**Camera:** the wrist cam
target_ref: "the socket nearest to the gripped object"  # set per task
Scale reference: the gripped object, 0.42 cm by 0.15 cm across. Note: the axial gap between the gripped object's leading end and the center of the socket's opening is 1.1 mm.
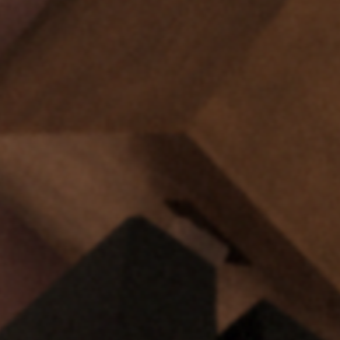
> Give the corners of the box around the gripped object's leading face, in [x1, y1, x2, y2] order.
[175, 214, 231, 249]
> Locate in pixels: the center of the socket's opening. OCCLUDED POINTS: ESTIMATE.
(207, 232)
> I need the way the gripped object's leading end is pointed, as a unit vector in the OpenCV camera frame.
[0.44, -0.80, 0.41]
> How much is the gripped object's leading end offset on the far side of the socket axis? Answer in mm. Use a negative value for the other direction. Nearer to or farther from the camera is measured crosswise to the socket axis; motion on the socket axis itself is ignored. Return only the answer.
-3
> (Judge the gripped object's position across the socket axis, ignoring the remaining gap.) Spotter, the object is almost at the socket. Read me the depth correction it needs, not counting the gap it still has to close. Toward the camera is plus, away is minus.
-3 mm
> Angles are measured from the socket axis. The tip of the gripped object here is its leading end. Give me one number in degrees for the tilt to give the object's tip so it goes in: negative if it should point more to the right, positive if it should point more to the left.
-8°
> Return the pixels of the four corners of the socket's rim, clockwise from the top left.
(159, 199), (190, 200), (255, 266), (223, 263)
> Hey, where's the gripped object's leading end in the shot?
(203, 232)
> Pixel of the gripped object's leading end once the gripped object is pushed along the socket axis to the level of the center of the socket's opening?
(212, 220)
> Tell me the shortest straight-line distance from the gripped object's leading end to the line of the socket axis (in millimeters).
3 mm
